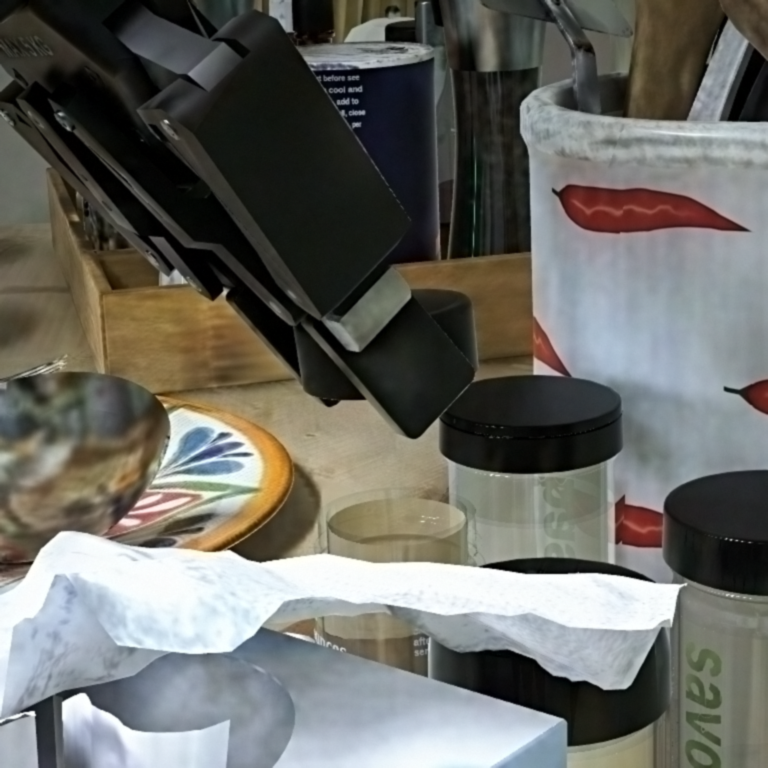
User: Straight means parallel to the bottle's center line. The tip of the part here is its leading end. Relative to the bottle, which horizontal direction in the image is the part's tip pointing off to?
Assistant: Right
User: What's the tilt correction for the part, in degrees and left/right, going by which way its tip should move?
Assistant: 4.9° left
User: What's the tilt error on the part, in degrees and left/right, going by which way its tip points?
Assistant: 4.9° right
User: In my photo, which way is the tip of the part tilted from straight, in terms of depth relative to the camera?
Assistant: Toward the camera
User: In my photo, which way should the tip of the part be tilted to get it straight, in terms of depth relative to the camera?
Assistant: Away from the camera
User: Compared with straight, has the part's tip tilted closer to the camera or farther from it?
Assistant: Closer to the camera.
